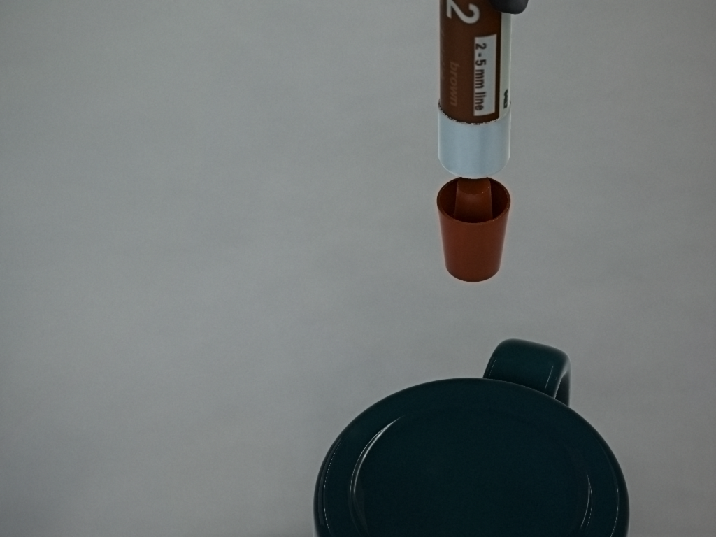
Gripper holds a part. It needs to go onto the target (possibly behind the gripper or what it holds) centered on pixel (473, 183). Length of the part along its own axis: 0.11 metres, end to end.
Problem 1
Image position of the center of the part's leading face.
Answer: (473,158)

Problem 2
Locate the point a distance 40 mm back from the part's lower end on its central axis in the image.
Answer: (476,21)

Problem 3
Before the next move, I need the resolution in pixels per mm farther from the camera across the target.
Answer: 2.7

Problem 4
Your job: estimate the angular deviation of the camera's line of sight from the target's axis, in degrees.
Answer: 48 degrees

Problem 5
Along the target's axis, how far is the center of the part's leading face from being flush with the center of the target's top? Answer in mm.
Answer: 8.2 mm

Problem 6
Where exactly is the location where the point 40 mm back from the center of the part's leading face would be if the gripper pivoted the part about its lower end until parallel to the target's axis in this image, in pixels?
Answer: (476,28)

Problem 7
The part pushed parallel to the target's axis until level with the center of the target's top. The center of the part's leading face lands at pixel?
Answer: (473,183)

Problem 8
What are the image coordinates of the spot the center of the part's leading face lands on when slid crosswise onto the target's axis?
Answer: (474,158)

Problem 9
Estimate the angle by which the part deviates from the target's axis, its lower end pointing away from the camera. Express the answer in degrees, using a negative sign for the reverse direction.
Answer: -5

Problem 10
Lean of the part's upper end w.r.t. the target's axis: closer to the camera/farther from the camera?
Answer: Farther
